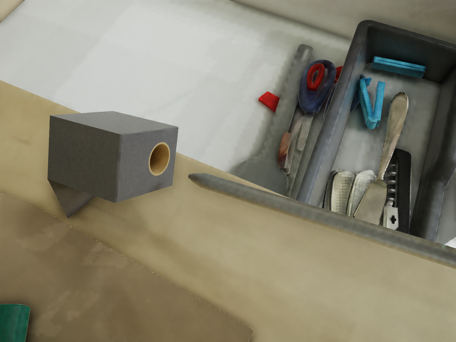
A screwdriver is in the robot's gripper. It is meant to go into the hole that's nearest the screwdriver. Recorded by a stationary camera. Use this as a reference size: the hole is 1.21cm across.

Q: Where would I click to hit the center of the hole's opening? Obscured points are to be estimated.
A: (159, 158)

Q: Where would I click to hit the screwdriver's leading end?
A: (189, 176)

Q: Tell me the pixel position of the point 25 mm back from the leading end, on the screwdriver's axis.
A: (242, 192)

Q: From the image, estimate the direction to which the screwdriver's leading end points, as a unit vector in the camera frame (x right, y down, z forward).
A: [-0.86, -0.24, 0.46]

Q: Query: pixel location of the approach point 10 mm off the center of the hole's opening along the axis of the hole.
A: (180, 164)

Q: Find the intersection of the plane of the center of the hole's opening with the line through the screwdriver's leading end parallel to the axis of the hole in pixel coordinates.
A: (169, 170)

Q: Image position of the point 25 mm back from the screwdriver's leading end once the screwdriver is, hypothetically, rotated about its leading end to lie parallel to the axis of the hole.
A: (243, 192)

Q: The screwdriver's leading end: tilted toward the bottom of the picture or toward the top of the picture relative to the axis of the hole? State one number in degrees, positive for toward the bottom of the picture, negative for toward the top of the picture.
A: 0

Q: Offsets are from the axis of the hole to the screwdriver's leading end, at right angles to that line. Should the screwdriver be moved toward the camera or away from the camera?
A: toward the camera

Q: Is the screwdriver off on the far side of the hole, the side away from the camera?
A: Yes

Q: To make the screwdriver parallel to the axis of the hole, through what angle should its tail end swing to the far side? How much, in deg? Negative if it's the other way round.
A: 0
